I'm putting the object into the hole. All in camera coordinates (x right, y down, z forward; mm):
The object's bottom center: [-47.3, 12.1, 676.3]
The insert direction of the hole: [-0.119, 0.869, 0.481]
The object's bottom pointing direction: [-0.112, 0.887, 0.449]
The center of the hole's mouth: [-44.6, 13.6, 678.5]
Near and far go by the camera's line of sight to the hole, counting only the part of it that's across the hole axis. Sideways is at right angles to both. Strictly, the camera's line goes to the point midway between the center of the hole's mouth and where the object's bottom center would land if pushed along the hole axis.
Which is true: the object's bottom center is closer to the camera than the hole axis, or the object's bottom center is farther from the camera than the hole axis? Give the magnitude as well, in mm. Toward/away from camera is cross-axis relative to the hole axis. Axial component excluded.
1.2 mm closer
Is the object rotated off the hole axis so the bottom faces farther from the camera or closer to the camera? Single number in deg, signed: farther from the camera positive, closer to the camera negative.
-2
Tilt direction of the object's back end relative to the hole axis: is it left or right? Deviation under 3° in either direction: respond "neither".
neither
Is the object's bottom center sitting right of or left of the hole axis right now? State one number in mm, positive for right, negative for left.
-3.0
